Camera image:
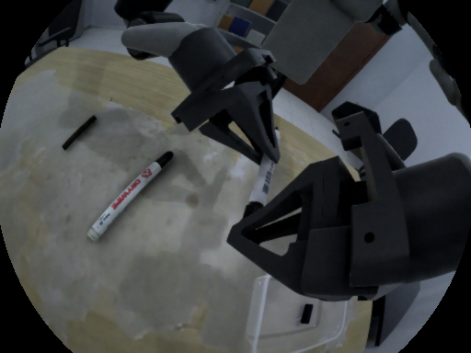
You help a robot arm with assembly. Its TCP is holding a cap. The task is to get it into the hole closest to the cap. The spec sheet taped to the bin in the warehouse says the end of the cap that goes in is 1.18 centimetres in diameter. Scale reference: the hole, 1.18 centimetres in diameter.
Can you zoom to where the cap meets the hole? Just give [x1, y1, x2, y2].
[210, 150, 310, 250]
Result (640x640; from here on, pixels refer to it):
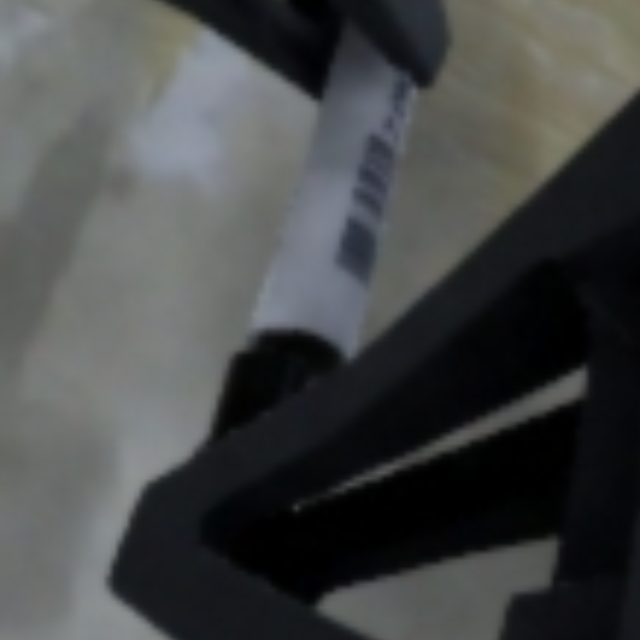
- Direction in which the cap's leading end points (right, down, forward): [0.27, -0.73, 0.63]
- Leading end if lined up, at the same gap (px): (292, 375)
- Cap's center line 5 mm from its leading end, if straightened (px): (262, 403)
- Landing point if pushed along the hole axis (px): (278, 351)
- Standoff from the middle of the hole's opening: 3 mm
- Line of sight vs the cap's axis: 60°
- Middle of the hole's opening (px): (297, 356)
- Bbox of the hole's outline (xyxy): [253, 330, 342, 380]
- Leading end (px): (272, 370)
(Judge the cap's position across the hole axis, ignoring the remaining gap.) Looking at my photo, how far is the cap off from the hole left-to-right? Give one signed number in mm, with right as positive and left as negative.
-3 mm
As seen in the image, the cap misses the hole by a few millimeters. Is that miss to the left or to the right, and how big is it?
To the left, 3 mm
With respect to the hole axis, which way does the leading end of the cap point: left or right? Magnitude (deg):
2° left
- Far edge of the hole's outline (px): (291, 377)
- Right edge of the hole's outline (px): (341, 368)
